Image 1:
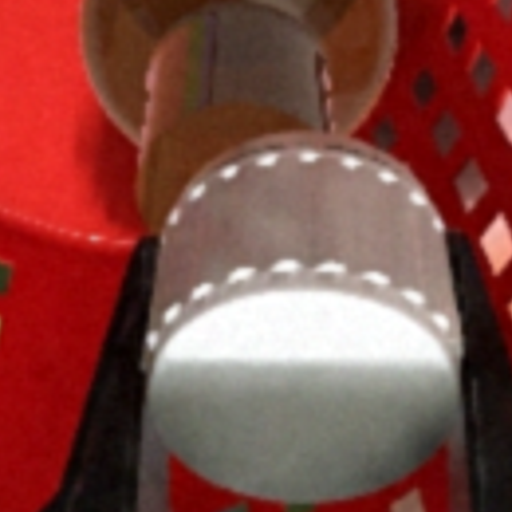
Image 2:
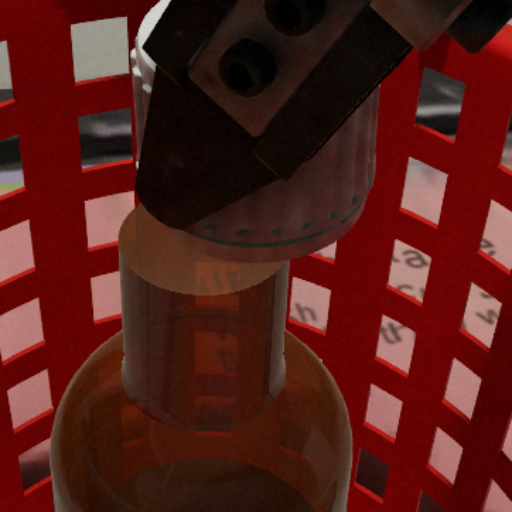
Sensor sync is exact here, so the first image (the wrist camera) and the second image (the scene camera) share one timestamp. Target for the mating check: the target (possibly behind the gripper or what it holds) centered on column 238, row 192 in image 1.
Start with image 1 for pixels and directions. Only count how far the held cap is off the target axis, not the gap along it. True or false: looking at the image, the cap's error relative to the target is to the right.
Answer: True
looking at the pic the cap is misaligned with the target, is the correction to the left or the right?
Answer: to the left
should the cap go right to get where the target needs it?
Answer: no
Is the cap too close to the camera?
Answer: No.
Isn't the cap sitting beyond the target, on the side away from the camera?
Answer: Yes
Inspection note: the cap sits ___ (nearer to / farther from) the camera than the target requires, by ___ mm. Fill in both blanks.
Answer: Farther from, 3.7 mm
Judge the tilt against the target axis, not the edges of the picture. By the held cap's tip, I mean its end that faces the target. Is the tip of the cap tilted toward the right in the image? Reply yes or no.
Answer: yes
